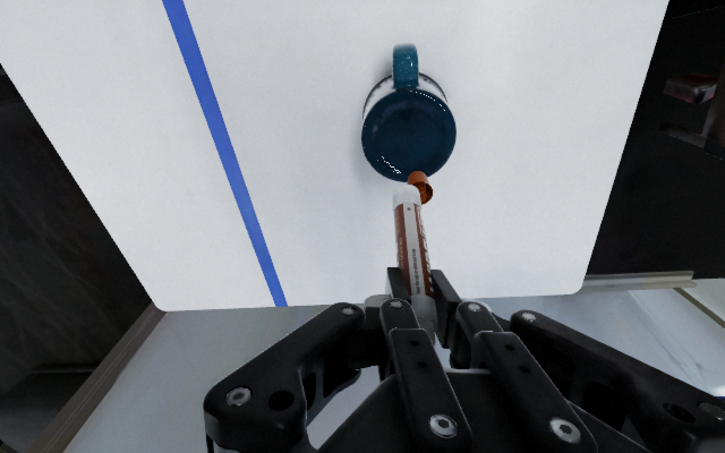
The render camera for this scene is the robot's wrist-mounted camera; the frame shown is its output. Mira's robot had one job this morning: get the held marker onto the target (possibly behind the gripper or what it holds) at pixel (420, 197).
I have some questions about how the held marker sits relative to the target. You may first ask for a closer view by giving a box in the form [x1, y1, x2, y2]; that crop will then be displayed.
[370, 140, 490, 260]
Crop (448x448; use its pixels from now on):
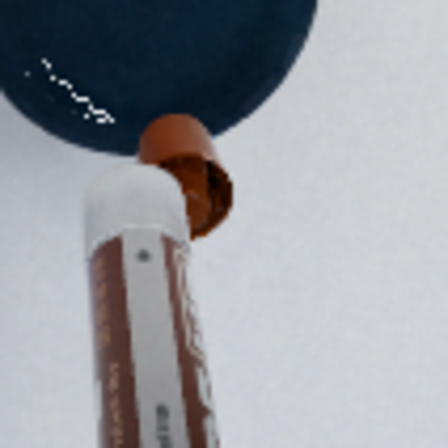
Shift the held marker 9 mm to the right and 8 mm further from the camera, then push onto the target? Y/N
No. Tilt the held marker's back end 13.2° nearer to the camera, pivoting on its leading end. Then make that move, and slide it straight on.
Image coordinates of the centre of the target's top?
(185, 212)
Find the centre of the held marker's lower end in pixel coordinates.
(131, 203)
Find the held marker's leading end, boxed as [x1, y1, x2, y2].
[80, 162, 183, 242]
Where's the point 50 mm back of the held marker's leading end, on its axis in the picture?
(155, 425)
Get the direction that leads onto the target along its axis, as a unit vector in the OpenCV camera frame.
[0.07, -0.54, 0.84]
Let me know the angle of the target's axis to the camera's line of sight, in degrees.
27.7°
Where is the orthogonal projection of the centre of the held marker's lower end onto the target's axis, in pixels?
(189, 238)
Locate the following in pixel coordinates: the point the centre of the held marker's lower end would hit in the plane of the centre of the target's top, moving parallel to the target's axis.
(129, 178)
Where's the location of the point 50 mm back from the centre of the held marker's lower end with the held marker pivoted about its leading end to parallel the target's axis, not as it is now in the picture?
(145, 366)
